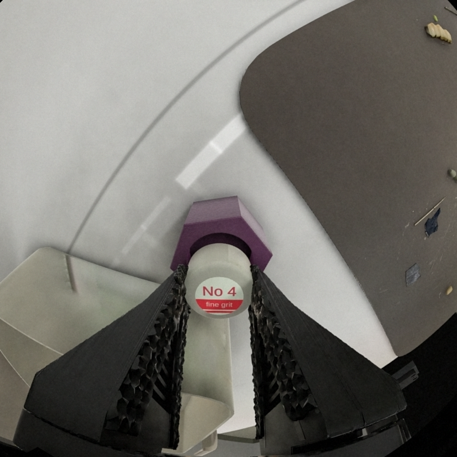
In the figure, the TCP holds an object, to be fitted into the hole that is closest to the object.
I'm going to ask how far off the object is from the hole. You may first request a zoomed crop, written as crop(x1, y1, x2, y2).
crop(160, 230, 300, 370)
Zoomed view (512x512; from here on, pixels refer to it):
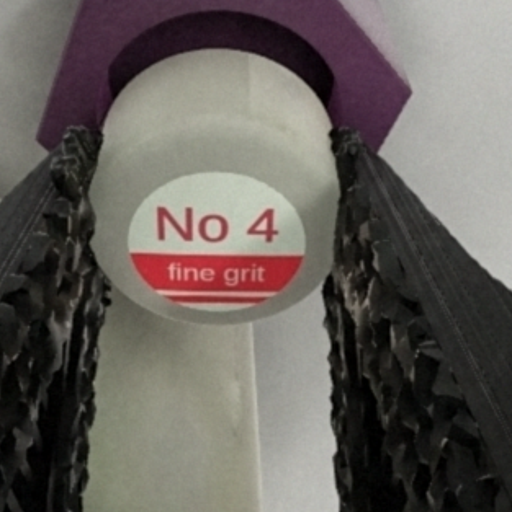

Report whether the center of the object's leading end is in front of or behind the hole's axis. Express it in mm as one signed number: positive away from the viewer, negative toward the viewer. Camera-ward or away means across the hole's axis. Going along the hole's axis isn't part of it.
3.4

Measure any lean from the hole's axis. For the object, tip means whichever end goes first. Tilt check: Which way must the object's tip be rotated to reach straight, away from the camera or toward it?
The tip must be rotated 4° toward the camera.
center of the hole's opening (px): (219, 121)
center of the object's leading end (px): (217, 154)
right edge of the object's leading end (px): (333, 156)
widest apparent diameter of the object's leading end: 232 px
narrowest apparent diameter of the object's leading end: 197 px
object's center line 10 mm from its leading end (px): (216, 197)
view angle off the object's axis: 31°
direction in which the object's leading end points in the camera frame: [-0.02, -0.34, 0.94]
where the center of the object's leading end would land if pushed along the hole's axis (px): (218, 143)
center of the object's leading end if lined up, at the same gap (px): (219, 132)
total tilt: 4°
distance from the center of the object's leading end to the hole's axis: 3.5 mm
